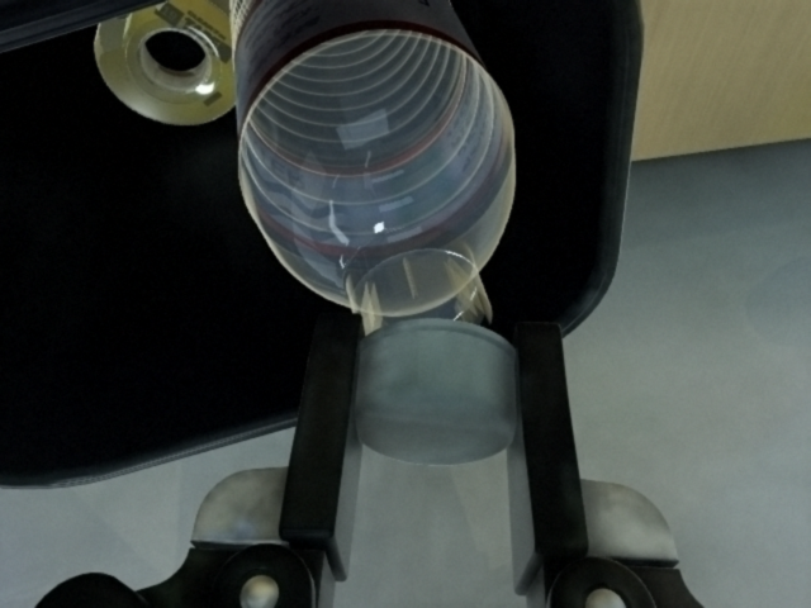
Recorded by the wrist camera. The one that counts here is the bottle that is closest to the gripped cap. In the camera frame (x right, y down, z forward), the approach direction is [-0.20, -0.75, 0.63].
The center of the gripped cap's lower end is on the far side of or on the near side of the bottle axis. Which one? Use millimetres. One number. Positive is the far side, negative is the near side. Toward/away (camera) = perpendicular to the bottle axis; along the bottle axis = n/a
-2.0
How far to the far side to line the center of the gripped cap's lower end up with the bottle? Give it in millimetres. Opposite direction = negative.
+2.0
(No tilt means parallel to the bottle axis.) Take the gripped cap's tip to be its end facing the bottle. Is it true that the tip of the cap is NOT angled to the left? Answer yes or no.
yes
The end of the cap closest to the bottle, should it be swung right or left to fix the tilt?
It should be swung left.
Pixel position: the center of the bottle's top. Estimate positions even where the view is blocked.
(426, 331)
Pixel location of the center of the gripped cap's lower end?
(435, 368)
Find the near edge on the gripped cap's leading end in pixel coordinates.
(421, 317)
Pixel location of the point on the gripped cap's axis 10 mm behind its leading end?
(433, 420)
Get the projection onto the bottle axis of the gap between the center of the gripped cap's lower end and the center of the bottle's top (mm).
9.4
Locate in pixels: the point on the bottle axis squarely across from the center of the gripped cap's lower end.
(438, 373)
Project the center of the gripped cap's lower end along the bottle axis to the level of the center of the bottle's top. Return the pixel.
(423, 325)
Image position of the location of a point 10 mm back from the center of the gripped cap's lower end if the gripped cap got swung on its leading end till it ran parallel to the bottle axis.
(449, 418)
